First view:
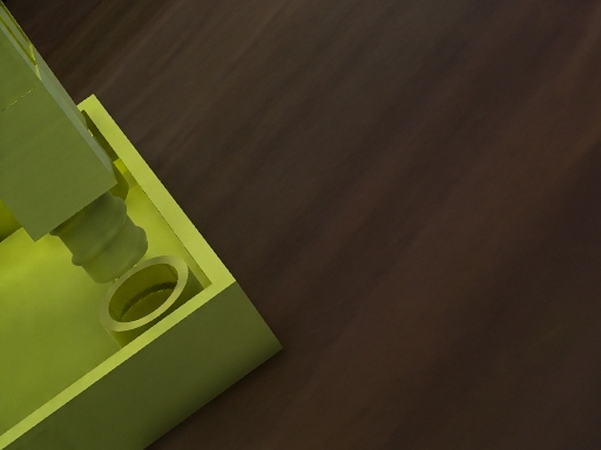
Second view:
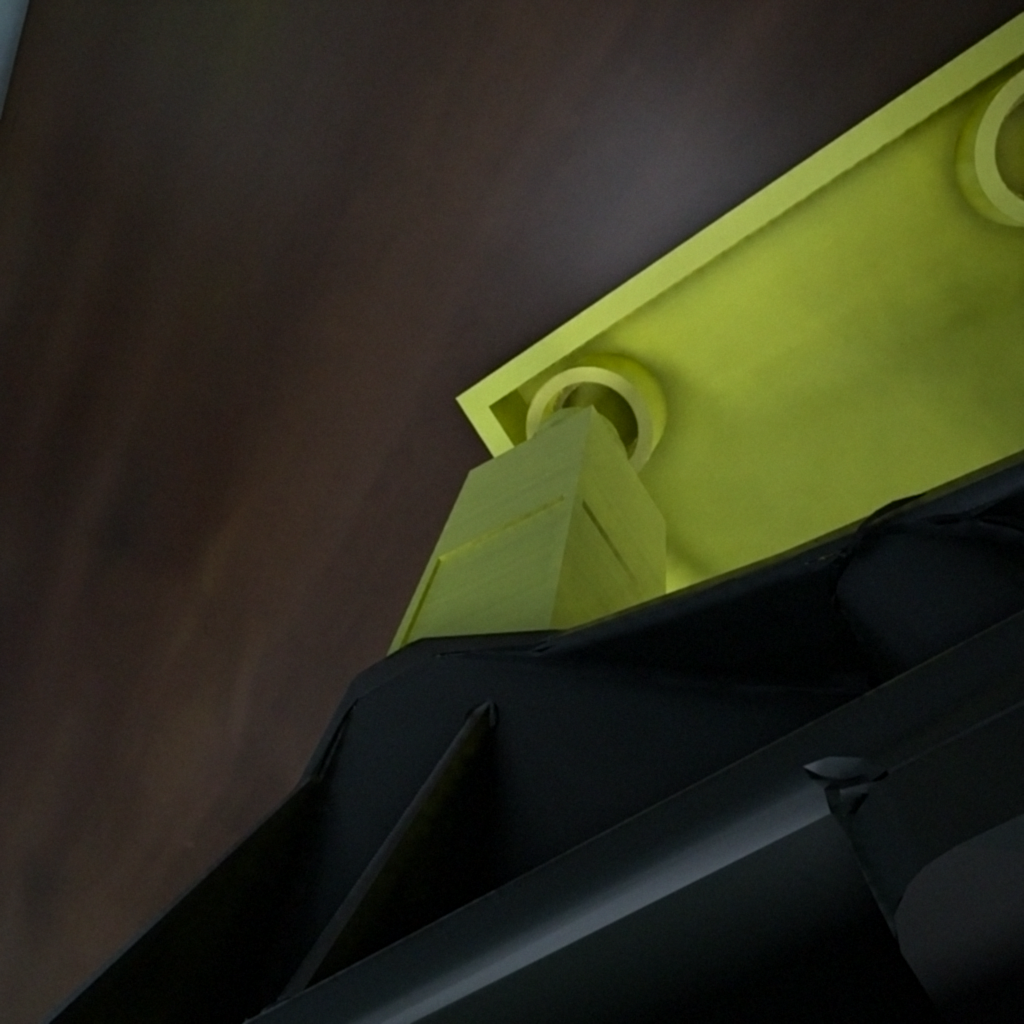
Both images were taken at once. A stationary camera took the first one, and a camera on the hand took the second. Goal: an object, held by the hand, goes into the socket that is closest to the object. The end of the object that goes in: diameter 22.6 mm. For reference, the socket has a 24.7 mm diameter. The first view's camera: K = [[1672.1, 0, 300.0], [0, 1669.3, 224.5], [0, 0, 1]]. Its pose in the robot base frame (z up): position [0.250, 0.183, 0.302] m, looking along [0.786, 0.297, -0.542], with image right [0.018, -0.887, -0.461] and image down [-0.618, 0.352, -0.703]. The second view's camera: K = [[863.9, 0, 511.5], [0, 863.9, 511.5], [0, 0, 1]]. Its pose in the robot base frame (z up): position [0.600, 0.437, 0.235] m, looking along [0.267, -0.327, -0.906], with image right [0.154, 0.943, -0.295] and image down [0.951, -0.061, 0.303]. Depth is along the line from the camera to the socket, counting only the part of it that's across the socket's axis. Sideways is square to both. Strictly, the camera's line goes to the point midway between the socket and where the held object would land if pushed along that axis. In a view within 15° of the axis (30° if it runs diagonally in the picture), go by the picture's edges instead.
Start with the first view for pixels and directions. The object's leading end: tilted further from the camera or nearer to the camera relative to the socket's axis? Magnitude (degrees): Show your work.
If it were straight, the object would be seen about 60° from end-on
It's seen about 72° from end-on
Its back end leans 72 - 60 = 12° further from the camera, so its leading end points nearer to the camera
Answer: Nearer, 12 degrees

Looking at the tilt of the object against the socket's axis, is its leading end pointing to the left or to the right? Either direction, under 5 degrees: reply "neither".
neither

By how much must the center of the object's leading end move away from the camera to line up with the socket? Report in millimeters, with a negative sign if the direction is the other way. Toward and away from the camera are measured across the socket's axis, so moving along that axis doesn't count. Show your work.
The first view: leading end at (122, 263), socket at (143, 292)
The second view: leading end at (577, 446), socket at (588, 431)
Let g be the gap along the axis, d the offset away from the first view's camera, and s the offset to the right in the first view
s ≈ 0.4 mm
In the first view it looks 11.0 mm out along the axis: 0.85 g + 0.52 d = 11.0
In the second view it looks 0.6 mm across the axis (right is positive): 0.98 d - 0.2 s = 0.6
Solving: g = 12.5 mm, d = 0.7 mm
Answer: -0.7

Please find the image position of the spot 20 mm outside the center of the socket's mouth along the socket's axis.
(109, 247)

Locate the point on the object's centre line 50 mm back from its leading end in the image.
(23, 134)

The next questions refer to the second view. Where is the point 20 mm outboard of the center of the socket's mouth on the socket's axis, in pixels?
(569, 451)

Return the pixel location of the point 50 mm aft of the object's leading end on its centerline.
(553, 556)

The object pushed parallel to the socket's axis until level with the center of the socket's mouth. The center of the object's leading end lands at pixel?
(588, 434)

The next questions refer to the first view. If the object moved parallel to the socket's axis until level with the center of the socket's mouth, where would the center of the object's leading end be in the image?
(143, 290)

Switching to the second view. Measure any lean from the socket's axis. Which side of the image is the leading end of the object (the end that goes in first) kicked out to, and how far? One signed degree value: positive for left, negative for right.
8°
